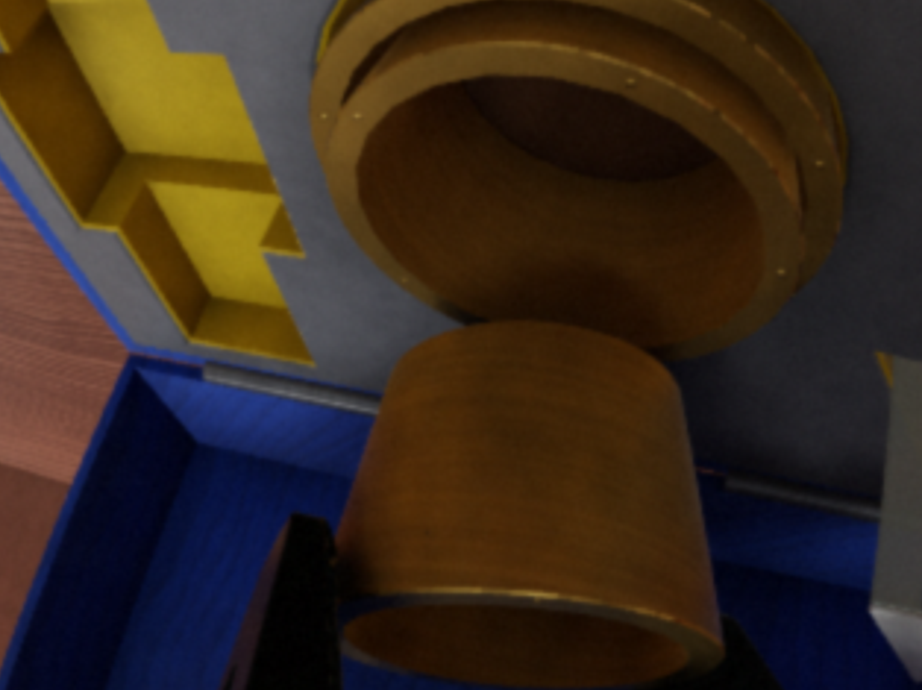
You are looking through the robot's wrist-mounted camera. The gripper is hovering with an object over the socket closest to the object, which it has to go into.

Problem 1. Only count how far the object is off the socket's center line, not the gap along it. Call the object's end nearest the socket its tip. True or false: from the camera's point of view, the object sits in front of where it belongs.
False

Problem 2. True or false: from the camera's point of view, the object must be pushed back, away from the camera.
False

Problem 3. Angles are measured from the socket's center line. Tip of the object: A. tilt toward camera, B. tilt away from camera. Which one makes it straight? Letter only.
A

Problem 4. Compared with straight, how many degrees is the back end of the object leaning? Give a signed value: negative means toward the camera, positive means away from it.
-3°

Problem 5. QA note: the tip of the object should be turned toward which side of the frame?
Right

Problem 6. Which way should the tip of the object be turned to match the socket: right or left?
Right
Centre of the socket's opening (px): [556, 233]
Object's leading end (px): [534, 399]
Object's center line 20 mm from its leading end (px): [522, 562]
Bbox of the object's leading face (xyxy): [389, 317, 681, 461]
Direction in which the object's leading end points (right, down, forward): [0.09, -0.90, 0.43]

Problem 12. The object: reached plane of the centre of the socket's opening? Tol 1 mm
No
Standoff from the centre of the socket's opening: 9.2 mm
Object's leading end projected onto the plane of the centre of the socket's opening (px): [553, 334]
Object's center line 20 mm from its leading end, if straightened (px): [489, 558]
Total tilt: 10°
